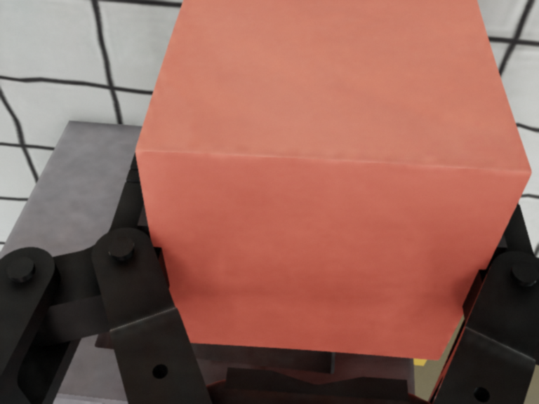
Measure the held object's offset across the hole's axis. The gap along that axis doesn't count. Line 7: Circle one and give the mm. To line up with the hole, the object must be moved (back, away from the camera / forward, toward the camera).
Back, away from the camera, 10 mm

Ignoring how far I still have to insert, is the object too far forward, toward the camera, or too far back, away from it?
It's too far forward.

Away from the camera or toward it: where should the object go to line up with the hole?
Away from it

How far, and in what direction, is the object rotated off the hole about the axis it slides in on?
3 degrees counterclockwise

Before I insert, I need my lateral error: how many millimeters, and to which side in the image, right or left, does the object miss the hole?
25 mm, right

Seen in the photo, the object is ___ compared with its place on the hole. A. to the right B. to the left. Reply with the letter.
A

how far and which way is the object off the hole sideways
25 mm right
